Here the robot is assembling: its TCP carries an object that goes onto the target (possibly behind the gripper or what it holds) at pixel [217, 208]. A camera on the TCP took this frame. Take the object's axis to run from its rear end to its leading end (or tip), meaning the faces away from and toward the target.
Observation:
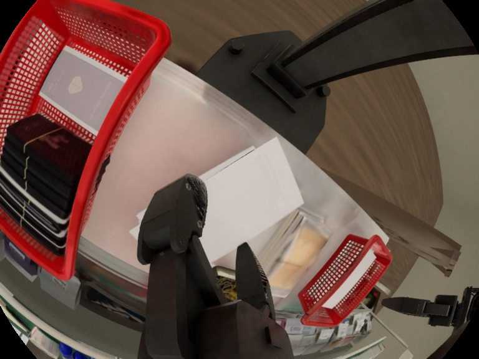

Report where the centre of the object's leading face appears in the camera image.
(221, 218)
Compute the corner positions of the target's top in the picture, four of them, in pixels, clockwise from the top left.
(147, 219), (256, 147), (282, 195), (184, 259)
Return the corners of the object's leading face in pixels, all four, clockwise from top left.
(129, 231), (276, 136), (303, 202), (181, 278)
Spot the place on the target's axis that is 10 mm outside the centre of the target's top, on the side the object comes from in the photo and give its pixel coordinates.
(218, 211)
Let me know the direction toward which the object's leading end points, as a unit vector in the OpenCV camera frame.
[-0.28, -0.33, 0.90]
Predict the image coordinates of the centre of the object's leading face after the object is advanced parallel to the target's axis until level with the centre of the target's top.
(216, 204)
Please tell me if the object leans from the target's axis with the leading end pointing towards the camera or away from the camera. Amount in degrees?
7 degrees towards
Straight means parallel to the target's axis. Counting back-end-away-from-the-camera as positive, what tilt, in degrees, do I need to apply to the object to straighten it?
-7 degrees
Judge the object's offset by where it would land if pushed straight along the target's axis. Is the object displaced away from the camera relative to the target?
No
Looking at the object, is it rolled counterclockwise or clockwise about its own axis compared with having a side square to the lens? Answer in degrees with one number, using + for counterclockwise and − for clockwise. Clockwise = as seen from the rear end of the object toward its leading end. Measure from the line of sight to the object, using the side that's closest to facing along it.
13
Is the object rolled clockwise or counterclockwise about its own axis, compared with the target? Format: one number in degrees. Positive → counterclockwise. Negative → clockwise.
0
